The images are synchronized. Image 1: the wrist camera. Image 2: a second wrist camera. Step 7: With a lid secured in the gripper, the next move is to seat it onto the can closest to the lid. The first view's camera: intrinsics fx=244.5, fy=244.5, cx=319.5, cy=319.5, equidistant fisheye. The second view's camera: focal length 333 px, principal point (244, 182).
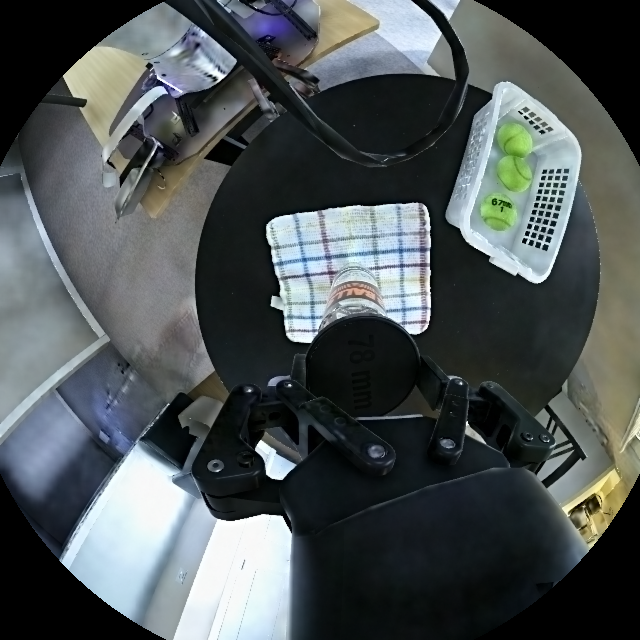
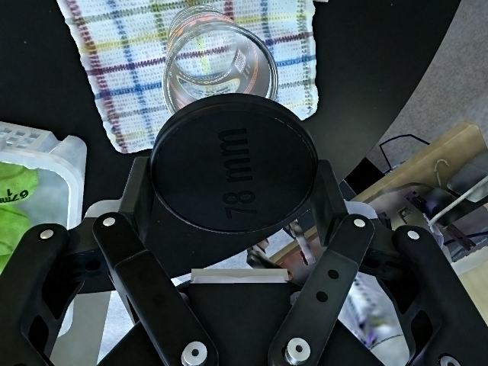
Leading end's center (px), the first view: (361, 369)
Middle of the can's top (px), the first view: (355, 340)
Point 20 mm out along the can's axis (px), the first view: (355, 351)
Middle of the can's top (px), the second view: (222, 87)
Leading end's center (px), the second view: (234, 167)
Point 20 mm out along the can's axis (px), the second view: (226, 97)
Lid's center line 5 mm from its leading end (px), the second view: (234, 174)
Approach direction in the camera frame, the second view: [-0.17, -0.52, 0.84]
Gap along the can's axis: 72.3 mm
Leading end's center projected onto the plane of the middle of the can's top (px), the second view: (218, 116)
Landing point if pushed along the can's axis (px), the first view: (359, 322)

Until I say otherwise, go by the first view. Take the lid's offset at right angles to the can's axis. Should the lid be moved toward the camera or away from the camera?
away from the camera

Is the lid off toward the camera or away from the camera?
toward the camera

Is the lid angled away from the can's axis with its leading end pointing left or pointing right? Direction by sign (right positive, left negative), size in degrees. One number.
-8

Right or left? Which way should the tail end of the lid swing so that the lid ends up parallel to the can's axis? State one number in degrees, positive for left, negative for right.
+8

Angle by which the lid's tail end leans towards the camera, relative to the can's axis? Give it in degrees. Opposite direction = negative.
+9

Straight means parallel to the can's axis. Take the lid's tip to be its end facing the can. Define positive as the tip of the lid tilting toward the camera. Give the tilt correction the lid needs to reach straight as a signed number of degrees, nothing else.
9

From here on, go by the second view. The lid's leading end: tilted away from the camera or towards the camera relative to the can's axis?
Towards

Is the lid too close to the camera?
No.

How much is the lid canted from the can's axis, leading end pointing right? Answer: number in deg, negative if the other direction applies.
+10

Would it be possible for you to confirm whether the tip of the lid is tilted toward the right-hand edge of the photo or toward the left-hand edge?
It is tilted toward the right-hand edge.
